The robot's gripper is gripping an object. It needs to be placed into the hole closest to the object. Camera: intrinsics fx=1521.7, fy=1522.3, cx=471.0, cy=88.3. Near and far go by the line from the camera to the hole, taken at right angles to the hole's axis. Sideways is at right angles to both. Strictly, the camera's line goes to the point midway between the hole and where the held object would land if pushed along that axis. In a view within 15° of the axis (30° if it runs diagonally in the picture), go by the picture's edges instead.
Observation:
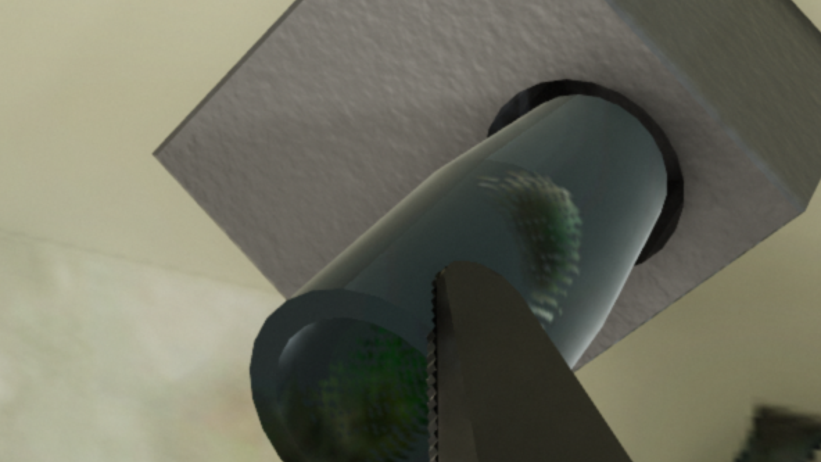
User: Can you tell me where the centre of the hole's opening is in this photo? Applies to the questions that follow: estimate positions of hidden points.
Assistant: [581, 178]
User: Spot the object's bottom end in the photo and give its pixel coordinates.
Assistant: [588, 171]
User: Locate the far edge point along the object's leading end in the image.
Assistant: [545, 225]
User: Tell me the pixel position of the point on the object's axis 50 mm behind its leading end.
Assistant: [378, 401]
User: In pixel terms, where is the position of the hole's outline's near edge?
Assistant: [639, 105]
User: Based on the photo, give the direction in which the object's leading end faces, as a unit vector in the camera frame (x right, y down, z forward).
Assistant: [0.43, -0.35, 0.83]
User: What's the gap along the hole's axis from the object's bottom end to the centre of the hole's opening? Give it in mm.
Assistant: 3 mm
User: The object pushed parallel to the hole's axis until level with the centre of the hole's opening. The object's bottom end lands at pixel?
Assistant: [597, 159]
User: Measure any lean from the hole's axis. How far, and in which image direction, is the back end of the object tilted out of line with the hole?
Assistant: 2° to the left
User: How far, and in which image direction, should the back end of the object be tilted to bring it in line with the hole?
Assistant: 2° to the right
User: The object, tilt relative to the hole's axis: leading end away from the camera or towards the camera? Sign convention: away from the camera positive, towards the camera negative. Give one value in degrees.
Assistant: 0
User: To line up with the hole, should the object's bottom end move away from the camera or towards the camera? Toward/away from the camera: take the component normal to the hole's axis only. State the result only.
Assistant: away
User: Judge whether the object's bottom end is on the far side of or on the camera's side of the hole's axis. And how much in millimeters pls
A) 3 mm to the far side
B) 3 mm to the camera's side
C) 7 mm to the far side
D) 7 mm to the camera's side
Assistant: B
